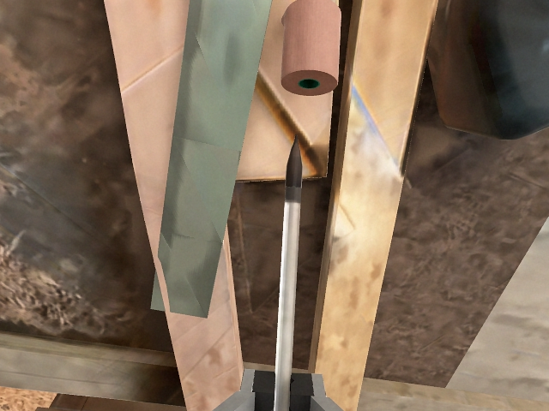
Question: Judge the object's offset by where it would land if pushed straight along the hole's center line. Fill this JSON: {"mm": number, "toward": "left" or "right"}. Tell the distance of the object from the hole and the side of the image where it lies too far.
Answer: {"mm": 4.5, "toward": "left"}

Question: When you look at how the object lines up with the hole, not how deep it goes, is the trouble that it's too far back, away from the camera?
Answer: Yes

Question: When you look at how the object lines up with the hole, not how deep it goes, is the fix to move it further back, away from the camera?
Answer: No

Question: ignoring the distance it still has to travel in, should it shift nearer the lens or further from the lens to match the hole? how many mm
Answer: nearer the lens, 3.4 mm

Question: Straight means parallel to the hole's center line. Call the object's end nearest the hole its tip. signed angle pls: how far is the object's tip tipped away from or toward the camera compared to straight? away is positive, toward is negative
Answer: -3.3°

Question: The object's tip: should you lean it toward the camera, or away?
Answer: away

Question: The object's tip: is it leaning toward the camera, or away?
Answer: toward
